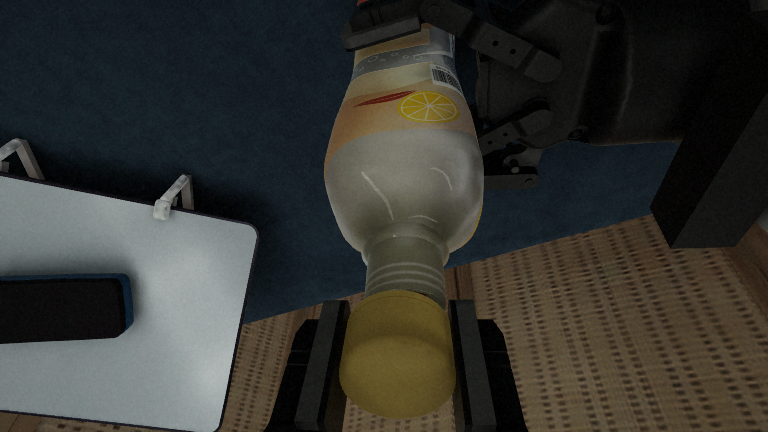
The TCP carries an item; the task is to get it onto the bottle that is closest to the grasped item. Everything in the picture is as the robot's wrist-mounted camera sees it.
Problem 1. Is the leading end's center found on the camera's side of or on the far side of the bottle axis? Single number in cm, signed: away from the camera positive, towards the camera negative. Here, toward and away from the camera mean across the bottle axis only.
-0.18

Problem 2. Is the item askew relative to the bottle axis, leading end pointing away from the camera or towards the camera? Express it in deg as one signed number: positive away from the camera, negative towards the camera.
19.5

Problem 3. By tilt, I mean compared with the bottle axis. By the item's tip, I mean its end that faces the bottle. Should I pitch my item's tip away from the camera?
No.

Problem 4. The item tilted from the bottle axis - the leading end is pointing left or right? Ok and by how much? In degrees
Right, 0.6°

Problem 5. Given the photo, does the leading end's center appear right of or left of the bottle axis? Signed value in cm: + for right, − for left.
-0.18

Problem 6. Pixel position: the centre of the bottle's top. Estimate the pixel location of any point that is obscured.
(405, 310)

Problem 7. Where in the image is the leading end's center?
(398, 330)

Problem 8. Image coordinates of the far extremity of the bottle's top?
(404, 329)

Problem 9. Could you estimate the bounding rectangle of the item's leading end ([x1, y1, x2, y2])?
[347, 289, 451, 367]

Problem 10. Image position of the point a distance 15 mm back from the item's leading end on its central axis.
(397, 371)

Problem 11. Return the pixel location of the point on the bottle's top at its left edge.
(363, 309)

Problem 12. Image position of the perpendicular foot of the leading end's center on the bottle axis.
(404, 333)

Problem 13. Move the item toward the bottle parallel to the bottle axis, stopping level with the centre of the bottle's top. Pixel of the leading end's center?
(399, 307)

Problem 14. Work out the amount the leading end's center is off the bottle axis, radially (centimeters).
0.26 cm
